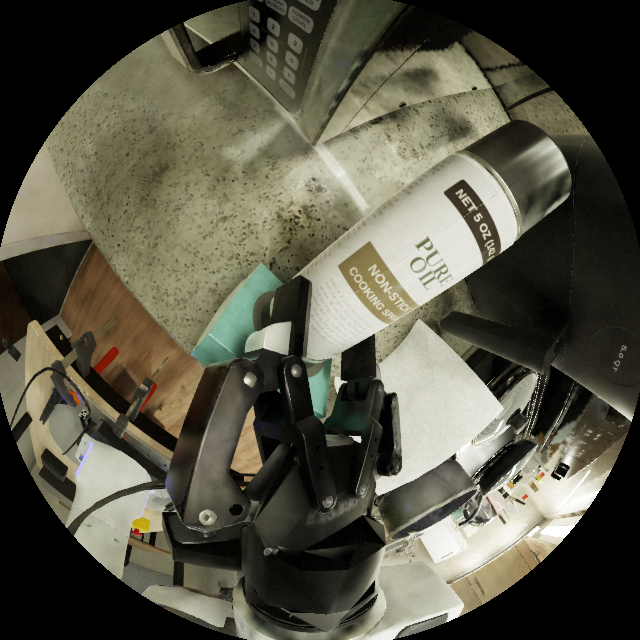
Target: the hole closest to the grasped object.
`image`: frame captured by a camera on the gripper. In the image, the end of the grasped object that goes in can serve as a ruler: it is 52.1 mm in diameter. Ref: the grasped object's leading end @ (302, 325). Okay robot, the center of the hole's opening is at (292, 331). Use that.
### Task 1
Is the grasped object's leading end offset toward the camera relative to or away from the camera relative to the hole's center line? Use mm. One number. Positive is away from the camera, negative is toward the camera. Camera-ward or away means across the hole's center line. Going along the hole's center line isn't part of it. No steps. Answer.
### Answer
-7

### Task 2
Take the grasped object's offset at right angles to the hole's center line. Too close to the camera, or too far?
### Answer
Too close.
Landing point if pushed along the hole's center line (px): (287, 335)
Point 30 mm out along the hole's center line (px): (325, 309)
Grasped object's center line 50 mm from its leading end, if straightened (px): (369, 281)
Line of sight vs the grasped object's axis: 55.3°

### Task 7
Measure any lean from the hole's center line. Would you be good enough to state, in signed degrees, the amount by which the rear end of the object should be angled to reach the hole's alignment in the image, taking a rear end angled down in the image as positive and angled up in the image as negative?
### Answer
+1.5°

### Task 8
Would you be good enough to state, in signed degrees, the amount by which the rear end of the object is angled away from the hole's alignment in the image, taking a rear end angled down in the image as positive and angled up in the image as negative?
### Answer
-1.5°

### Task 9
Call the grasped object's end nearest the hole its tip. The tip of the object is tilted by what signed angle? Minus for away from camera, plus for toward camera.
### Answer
-1.7°
